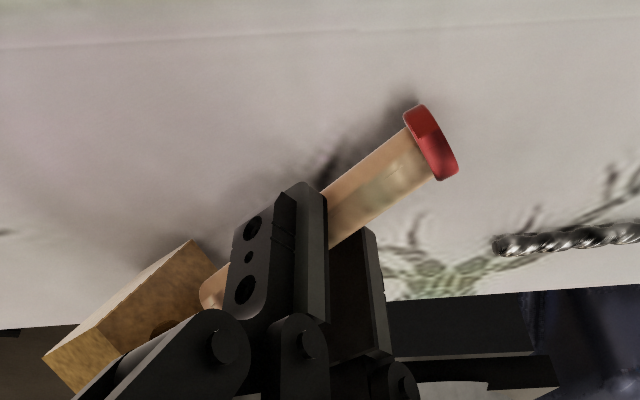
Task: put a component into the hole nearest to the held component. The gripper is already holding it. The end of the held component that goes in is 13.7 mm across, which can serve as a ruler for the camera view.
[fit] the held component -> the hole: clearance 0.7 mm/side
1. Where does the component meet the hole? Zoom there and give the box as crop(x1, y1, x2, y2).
crop(80, 190, 280, 390)
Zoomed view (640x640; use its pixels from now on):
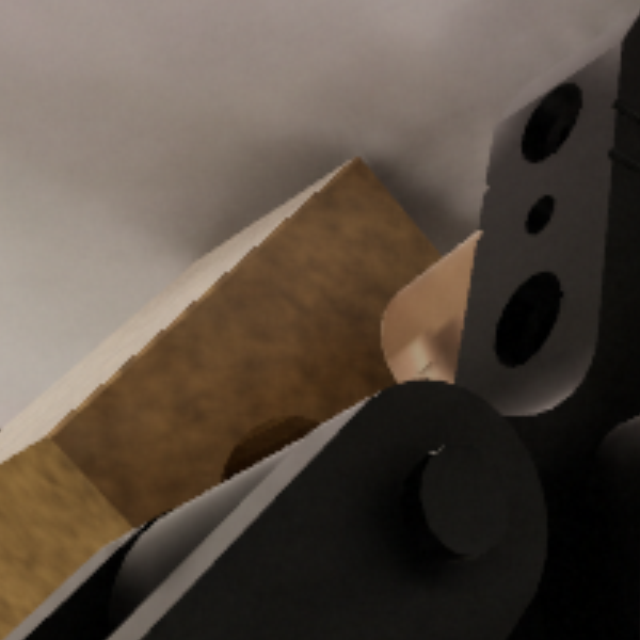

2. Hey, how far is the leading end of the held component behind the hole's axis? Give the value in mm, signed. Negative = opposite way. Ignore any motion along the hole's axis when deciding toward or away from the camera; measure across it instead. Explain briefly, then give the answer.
Leading end at (435, 354), hole at (297, 500)
Gap along the axis ≈ 6.6 mm
Pushed straight in, it lands at (394, 375)
Its miss has a component of 137.6 px away from the viewer
Scale that way ≈ 9.07 px/mm
Offset = 137.6 / 9.07 = 15.2 mm
Answer: 15.2

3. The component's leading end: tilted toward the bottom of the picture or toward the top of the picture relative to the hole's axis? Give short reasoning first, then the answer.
Leading end at (435, 354)
10 mm back along its center line: (503, 304)
If it were straight, that would be at (502, 320)
The difference has a component of 13.6 px toward the top of the picture
At about 10.82 px/mm, that's 13.6 / 10.82 = 1.3 mm
Its back end leans asin(1.3 / 10) = 7° that way, so its leading end points toward the bottom of the picture
Answer: Down

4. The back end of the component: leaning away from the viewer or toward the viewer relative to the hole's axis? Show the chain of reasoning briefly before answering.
Leading end at (435, 354)
10 mm back along its center line: (503, 304)
If it were straight, that would be at (502, 320)
The difference has a component of 8.4 px away from the viewer
At about 7.91 px/mm, that's 8.4 / 7.91 = 1.1 mm
Its back end leans asin(1.1 / 10) = 6° that way, so its leading end points toward the viewer
Answer: Away
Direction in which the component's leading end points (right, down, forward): [-0.73, 0.55, 0.40]
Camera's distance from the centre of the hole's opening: 13.9 cm
